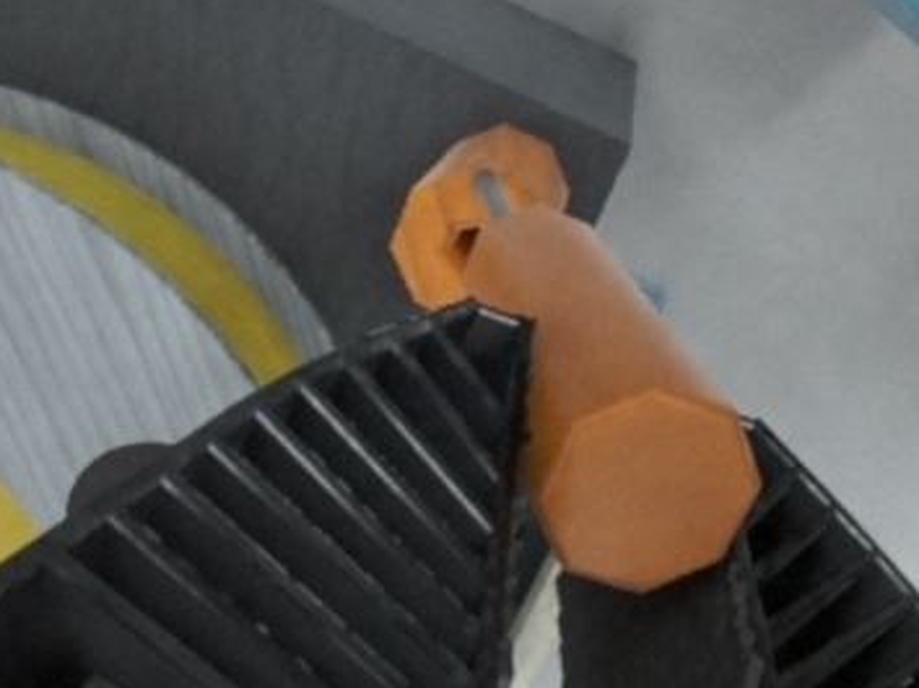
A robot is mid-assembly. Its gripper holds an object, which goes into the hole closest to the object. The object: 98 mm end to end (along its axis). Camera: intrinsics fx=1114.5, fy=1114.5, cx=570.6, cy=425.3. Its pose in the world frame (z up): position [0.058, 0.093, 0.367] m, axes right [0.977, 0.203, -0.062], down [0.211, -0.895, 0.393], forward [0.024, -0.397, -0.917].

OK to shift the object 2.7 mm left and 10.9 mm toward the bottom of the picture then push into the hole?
No. Swing the object's back end 14° left, pivoting on its leading end. Then make that move, and slide it straight in.

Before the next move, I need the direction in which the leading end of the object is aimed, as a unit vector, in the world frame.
[-0.24, -0.03, -0.97]

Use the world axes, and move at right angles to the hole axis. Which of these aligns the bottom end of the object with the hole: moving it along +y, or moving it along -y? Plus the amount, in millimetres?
11.2 mm -y

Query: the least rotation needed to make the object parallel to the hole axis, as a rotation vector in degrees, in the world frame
[2, -14, 0]

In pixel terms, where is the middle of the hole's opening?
(469, 249)

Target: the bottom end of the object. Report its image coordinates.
(483, 179)

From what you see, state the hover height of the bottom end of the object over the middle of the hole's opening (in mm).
2.8

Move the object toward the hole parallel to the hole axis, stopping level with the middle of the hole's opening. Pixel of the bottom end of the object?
(485, 175)

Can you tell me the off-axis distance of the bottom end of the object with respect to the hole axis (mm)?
11.2
